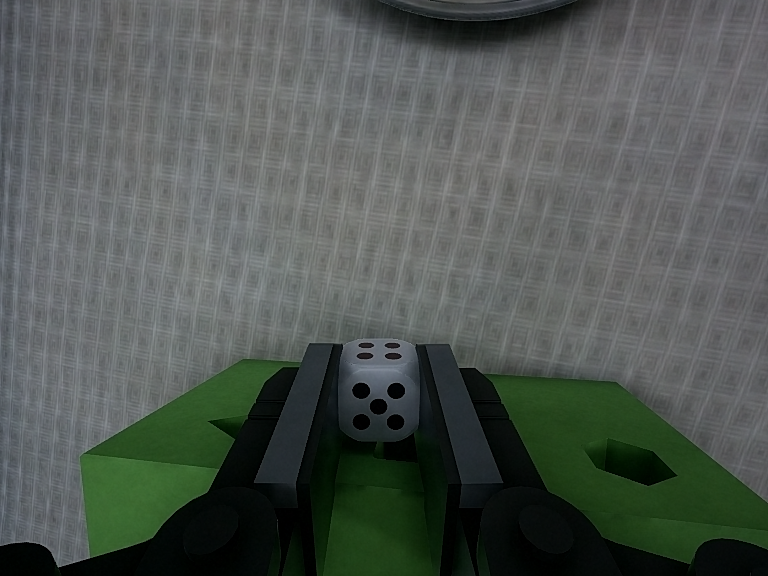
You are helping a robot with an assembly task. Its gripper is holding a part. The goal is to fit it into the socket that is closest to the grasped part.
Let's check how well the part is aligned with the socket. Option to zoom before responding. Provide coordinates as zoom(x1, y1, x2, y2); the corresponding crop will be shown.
zoom(170, 230, 480, 540)
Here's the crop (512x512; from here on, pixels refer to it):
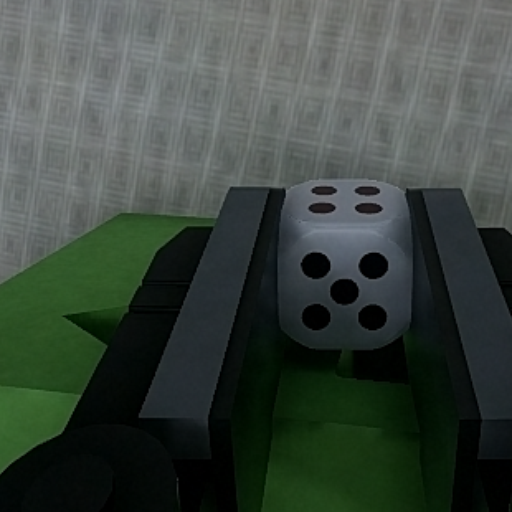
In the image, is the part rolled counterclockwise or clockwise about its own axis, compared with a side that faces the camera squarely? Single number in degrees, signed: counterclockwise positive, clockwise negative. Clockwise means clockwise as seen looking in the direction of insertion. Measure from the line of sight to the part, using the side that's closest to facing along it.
0
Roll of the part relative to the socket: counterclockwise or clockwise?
counterclockwise
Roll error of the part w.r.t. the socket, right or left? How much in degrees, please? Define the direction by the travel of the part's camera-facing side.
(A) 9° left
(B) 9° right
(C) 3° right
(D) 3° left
B
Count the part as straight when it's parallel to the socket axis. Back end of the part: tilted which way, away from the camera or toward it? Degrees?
Toward the camera, 5°
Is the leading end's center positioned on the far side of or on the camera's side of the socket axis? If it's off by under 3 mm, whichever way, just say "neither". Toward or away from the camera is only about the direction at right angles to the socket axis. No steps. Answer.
neither
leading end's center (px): (344,315)
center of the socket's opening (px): (408,347)
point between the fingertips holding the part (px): (345,281)
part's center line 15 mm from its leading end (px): (345,210)
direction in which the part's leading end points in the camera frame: [-0.01, 0.98, 0.22]
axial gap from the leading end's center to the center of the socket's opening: 4 mm
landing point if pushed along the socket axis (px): (344,346)
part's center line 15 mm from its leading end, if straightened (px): (345,206)
